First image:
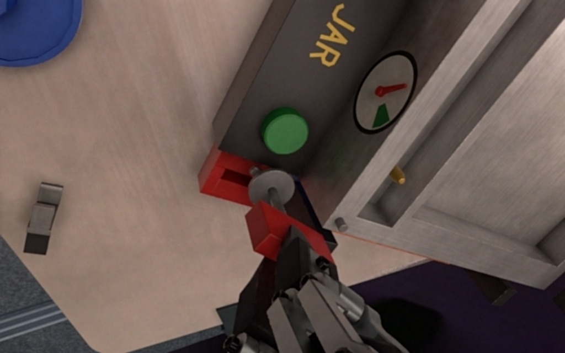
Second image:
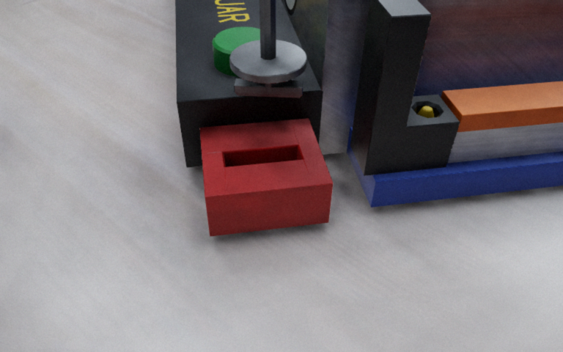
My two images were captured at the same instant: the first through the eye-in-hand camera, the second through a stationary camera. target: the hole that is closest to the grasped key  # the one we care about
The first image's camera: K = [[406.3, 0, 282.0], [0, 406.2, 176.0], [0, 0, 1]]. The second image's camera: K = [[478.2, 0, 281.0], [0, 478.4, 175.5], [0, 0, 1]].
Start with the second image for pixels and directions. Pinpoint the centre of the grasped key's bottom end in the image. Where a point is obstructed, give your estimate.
(268, 95)
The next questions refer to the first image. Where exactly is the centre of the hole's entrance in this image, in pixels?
(243, 179)
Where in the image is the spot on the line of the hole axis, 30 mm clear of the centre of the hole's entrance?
(252, 210)
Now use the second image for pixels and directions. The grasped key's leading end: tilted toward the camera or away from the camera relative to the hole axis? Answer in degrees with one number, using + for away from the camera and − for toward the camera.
0
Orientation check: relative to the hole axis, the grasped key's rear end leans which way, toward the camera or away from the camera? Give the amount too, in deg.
0°
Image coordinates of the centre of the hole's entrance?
(262, 155)
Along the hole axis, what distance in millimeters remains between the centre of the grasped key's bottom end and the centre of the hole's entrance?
14.5 mm
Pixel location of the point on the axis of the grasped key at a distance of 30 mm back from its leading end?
(267, 12)
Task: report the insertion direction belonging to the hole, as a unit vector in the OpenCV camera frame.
[-0.01, 0.75, 0.66]
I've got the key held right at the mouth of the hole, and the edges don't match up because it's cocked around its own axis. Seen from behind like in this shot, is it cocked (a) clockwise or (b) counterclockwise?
a
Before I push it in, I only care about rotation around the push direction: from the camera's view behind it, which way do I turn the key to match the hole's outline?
Counterclockwise
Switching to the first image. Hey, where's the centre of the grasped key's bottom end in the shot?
(266, 175)
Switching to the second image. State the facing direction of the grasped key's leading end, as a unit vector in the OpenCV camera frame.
[-0.01, 0.75, 0.66]
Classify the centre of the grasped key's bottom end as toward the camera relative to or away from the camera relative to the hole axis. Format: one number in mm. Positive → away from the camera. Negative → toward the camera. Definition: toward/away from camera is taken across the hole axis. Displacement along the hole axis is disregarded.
+16.2
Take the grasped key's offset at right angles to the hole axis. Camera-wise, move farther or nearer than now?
Nearer
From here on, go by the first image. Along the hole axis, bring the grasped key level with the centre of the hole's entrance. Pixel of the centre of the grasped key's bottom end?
(261, 162)
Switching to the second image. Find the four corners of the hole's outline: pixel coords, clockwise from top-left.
(223, 152), (298, 145), (302, 158), (224, 166)
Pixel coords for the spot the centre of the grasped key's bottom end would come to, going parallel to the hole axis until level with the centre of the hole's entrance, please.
(269, 128)
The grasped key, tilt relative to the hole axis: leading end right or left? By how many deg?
Right, 1°
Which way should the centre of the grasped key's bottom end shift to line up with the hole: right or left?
Left
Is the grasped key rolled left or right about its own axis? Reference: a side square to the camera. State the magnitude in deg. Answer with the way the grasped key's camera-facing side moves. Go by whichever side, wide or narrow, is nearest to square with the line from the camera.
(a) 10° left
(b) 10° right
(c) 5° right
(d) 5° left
d
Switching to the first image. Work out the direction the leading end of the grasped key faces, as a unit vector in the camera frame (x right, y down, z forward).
[-0.24, -0.56, 0.79]
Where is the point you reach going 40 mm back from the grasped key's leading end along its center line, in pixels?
(282, 220)
